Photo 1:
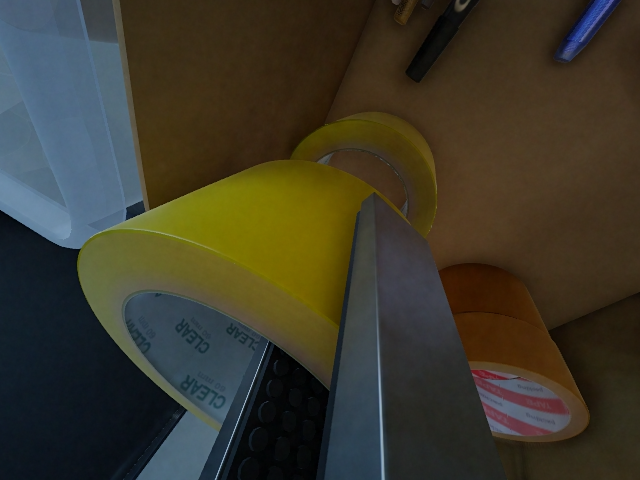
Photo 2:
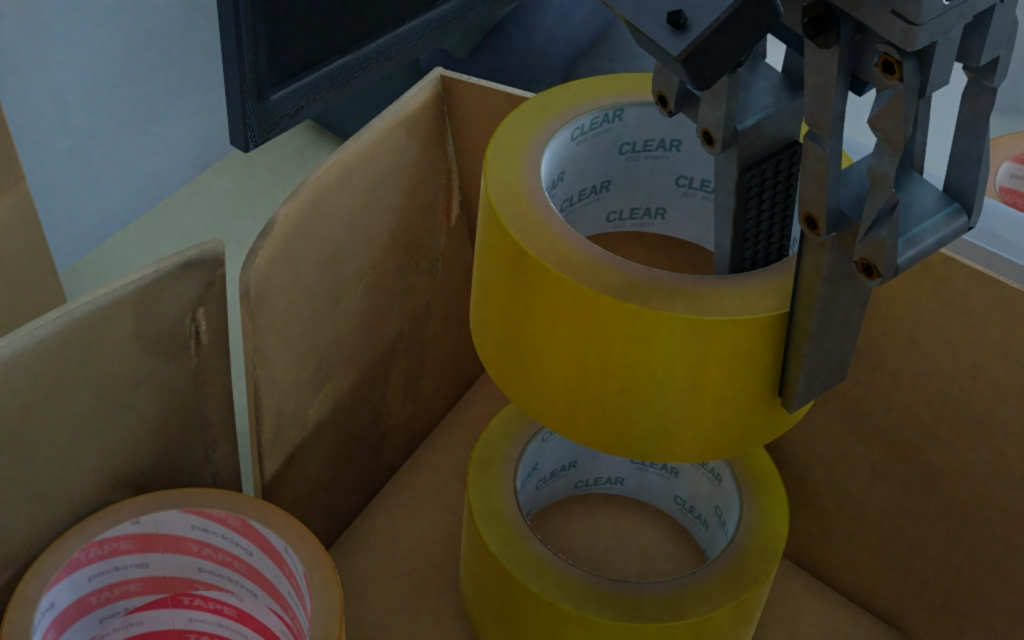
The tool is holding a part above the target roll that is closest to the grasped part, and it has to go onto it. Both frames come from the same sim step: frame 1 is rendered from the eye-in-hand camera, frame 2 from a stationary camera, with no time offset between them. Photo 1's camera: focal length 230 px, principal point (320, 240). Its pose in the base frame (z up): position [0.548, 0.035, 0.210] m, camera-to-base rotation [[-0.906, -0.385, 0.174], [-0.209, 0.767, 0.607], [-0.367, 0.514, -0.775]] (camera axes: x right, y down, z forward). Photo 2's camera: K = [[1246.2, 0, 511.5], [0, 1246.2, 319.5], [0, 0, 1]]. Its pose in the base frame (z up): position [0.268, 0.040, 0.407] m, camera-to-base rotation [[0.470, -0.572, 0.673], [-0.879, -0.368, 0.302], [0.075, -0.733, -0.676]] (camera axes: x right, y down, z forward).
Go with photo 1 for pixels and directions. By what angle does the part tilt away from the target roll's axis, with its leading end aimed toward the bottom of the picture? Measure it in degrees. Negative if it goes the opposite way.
1
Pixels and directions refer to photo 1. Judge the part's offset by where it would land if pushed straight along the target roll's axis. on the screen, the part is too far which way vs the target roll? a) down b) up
a
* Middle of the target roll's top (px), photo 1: (350, 206)
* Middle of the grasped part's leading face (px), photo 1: (306, 275)
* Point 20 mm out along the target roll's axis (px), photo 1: (342, 217)
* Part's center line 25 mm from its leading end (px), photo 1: (284, 311)
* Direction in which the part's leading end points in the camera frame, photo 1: [0.35, -0.50, 0.79]
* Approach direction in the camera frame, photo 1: [0.37, -0.51, 0.78]
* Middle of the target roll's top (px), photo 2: (628, 487)
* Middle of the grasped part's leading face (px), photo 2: (647, 325)
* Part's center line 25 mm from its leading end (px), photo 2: (660, 269)
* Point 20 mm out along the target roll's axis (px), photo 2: (635, 452)
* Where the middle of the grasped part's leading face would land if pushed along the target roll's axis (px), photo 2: (615, 481)
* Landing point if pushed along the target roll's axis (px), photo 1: (348, 212)
